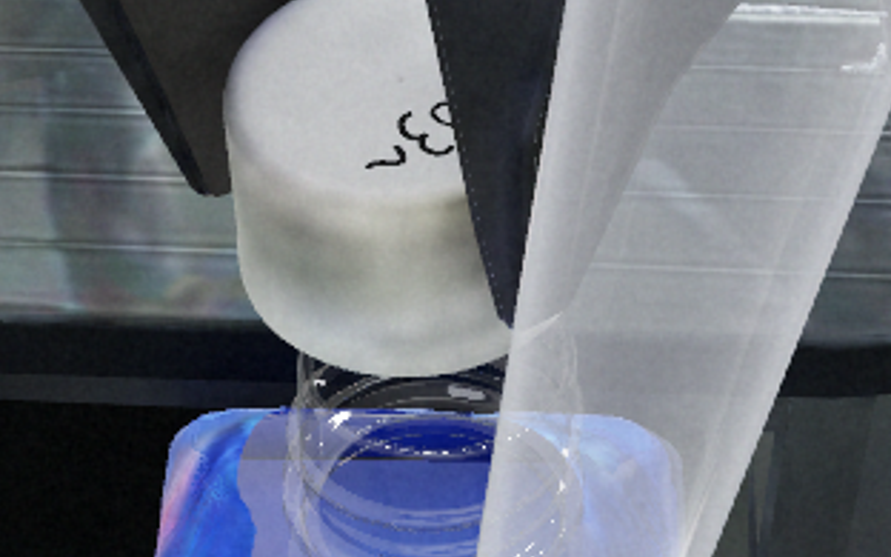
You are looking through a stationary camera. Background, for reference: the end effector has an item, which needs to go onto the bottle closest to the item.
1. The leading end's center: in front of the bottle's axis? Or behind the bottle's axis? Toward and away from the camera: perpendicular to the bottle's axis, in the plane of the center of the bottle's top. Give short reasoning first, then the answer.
Leading end at (414, 246), bottle at (437, 356)
Gap along the axis ≈ 16.6 mm
Pushed straight on, it lands at (416, 348)
Its miss has a component of 8.0 px away from the viewer
Scale that way ≈ 5.83 px/mm
Offset = 8.0 / 5.83 = 1.4 mm
Final answer: Behind
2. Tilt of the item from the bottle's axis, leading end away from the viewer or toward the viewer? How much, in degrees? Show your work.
Leading end at (414, 246)
20 mm back along its center line: (403, 118)
If it were straight, that would be at (411, 110)
The difference has a component of 7.6 px toward the viewer
At about 5.81 px/mm, that's 7.6 / 5.81 = 1.3 mm
Its top leans asin(1.3 / 20) = 4° that way, so its leading end points away from the viewer
Final answer: Away, 4°
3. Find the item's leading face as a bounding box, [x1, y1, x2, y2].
[240, 125, 589, 379]
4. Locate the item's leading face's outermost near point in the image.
(416, 379)
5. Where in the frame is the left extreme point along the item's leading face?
(239, 254)
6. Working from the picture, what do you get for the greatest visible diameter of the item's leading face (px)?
350 px
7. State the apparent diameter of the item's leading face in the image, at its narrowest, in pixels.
251 px
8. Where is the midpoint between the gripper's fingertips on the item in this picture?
(383, 254)
